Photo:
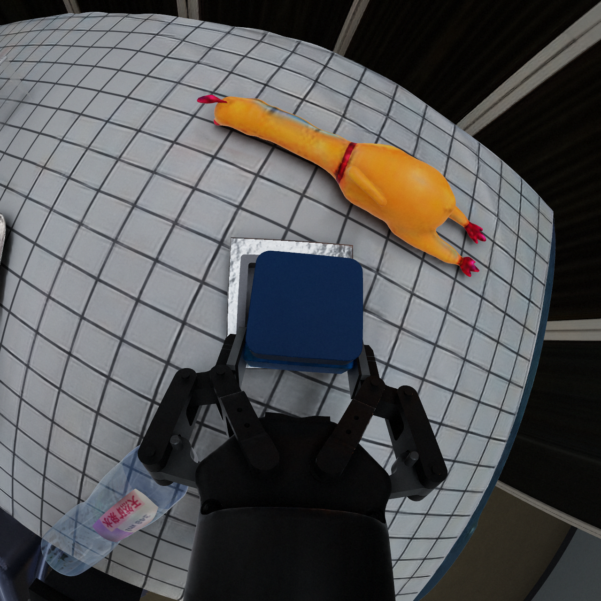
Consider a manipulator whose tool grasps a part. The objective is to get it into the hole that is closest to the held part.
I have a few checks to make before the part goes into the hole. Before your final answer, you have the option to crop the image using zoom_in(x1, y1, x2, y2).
zoom_in(170, 220, 410, 460)
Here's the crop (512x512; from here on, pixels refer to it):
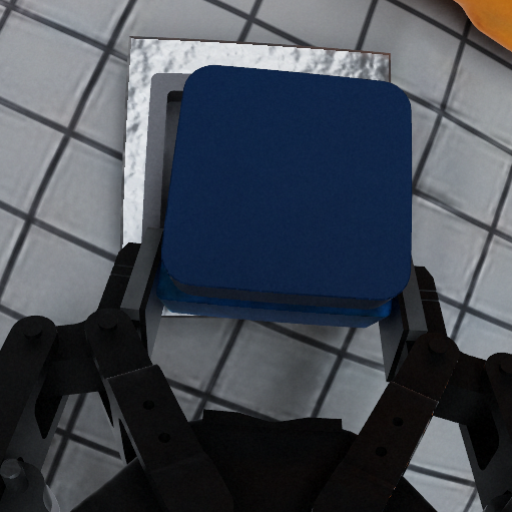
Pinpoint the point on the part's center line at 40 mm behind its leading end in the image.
[289, 188]
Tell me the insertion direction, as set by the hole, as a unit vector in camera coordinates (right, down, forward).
[-0.19, 0.08, 0.98]
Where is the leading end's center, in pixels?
[280, 225]
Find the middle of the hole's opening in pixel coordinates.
[255, 185]
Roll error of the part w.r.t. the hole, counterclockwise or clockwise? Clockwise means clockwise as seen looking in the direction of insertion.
Clockwise
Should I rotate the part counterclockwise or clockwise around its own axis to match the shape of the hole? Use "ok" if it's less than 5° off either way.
Counterclockwise
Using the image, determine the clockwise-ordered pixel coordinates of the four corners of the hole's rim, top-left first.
[164, 85], [346, 95], [344, 281], [158, 281]
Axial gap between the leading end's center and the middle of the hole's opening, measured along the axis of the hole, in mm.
Can't tell exactly when looking along the axis: roughly 17 to 42 mm. A look from the side would help.
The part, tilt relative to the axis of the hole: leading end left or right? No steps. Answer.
Right
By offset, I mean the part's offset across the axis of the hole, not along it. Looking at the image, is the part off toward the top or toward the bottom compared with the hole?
It's off toward the bottom of the image.
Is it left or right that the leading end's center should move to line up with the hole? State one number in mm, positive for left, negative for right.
5.4
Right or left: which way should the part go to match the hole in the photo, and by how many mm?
Left, 5.4 mm
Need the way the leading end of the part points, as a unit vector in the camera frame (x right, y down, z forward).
[-0.06, 0.34, 0.94]
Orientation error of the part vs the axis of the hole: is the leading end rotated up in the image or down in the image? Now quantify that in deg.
Down, 15.3°
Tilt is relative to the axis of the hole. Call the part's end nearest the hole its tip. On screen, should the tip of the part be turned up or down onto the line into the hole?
up
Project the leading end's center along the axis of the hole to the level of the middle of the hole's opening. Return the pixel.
[269, 225]
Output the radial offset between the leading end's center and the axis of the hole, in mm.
15.7 mm
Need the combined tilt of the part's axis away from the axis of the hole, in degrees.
17.0°
